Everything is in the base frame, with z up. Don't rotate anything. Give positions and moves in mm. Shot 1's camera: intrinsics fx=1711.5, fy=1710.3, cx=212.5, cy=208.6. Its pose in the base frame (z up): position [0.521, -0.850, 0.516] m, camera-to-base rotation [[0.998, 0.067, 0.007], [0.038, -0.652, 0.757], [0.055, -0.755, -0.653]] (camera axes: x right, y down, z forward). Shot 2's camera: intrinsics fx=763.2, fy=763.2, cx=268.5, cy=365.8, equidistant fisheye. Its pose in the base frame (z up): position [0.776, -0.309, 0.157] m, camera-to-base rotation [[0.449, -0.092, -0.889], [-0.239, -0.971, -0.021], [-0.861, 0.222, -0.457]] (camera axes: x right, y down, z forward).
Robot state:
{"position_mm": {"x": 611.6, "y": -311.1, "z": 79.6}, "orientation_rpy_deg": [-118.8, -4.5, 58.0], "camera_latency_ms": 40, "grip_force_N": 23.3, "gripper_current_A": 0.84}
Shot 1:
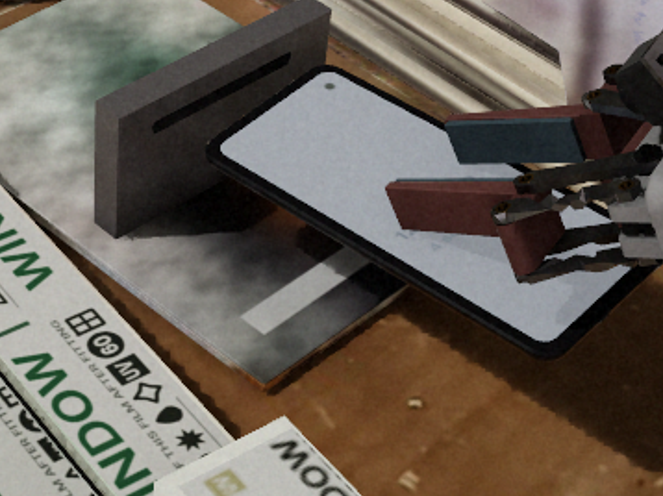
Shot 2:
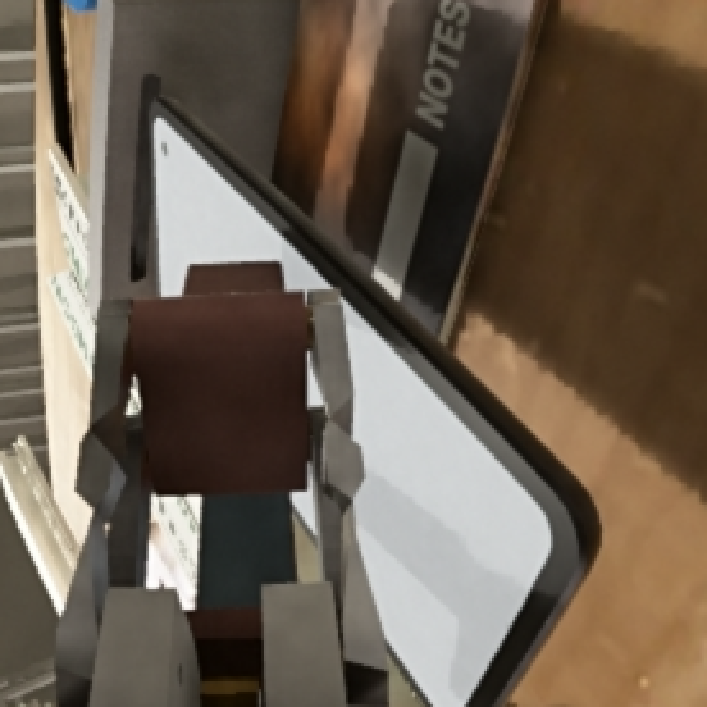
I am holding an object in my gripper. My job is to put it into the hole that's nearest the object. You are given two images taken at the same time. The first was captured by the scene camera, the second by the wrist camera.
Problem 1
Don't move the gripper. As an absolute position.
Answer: {"x": 611.6, "y": -311.1, "z": 79.6}
